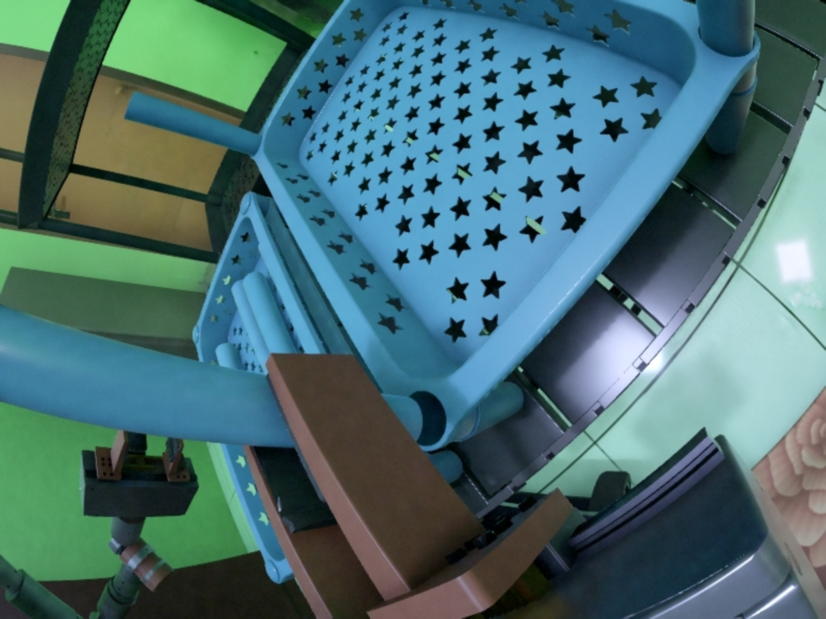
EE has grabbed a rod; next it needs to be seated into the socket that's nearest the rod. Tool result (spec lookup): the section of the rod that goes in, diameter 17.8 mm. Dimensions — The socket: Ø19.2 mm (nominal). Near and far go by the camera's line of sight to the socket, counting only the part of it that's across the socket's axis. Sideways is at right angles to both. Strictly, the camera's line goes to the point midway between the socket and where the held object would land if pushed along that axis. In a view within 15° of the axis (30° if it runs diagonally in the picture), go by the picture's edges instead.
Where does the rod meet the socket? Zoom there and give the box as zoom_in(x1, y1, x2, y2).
zoom_in(220, 309, 530, 619)
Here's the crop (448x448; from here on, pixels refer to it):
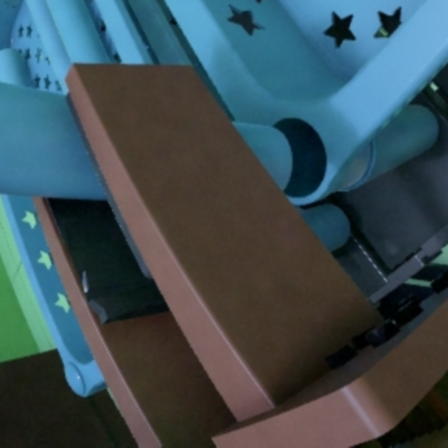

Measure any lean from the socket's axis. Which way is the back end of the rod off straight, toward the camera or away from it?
Away from the camera, by 6°.

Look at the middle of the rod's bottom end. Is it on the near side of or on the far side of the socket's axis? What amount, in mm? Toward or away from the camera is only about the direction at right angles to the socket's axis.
far side, 4 mm

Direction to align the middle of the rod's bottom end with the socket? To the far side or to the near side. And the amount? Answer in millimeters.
near side, 4 mm

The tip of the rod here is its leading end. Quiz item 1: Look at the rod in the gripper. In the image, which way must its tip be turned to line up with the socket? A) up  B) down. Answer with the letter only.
A

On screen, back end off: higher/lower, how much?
Higher, 11°

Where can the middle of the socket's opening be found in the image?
(292, 158)

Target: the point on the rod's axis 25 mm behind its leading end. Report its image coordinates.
(178, 158)

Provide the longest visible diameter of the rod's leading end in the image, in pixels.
73 px

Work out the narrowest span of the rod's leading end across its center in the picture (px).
49 px

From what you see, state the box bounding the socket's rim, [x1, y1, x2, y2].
[262, 117, 325, 198]

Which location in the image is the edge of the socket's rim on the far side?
(263, 164)

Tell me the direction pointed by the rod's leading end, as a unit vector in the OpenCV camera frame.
[0.74, 0.23, 0.63]

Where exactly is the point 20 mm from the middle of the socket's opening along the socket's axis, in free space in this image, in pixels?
(232, 170)

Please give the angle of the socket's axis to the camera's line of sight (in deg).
40°

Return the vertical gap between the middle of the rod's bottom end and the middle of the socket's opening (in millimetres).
4 mm

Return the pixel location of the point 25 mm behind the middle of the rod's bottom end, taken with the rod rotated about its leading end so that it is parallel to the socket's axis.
(188, 178)

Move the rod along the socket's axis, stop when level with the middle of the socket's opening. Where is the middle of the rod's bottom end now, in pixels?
(280, 161)
